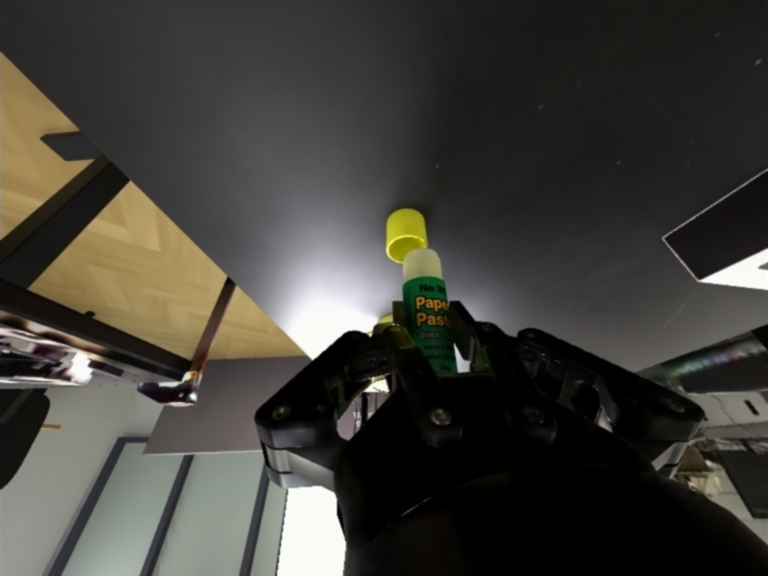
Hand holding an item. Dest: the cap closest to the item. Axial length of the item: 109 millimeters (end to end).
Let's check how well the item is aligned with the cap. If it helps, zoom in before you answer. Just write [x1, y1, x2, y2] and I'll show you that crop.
[300, 160, 530, 390]
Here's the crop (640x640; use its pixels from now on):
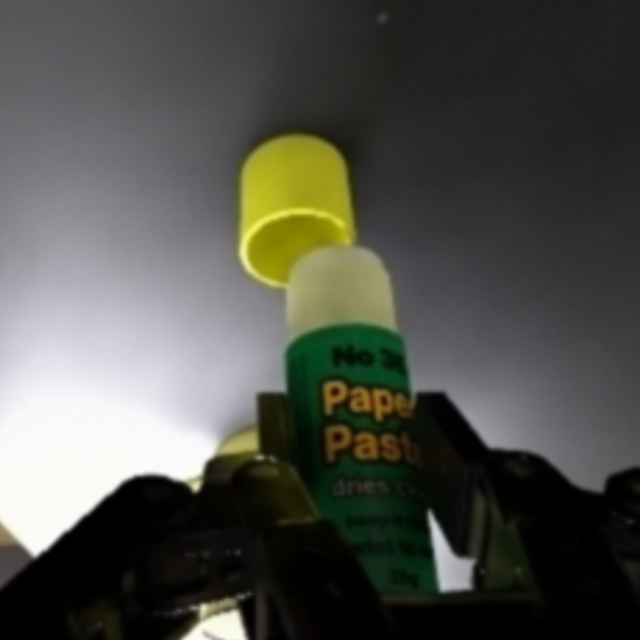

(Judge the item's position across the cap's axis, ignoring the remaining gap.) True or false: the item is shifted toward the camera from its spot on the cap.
False

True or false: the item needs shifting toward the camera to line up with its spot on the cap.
True

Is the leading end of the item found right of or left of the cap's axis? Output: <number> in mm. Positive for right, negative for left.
9.5

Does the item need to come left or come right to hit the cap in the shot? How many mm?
Left, 9.5 mm

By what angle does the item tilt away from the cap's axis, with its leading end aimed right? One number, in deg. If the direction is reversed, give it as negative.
0

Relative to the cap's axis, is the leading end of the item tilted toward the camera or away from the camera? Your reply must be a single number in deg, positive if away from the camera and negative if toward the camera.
-7

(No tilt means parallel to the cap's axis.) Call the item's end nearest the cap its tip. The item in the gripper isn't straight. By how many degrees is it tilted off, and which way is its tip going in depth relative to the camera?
7°, tip toward the camera

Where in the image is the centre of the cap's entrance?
(298, 251)

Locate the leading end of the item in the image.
(335, 271)

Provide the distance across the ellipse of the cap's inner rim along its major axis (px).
105 px

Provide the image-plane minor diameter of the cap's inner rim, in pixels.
70 px

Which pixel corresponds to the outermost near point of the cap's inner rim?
(294, 213)

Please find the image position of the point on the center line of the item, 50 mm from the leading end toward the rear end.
(353, 449)

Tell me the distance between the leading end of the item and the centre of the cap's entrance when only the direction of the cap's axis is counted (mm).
3.2 mm

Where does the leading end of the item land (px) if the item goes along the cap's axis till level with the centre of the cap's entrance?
(335, 261)

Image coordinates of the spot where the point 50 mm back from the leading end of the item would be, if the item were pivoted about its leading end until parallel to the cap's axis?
(352, 439)
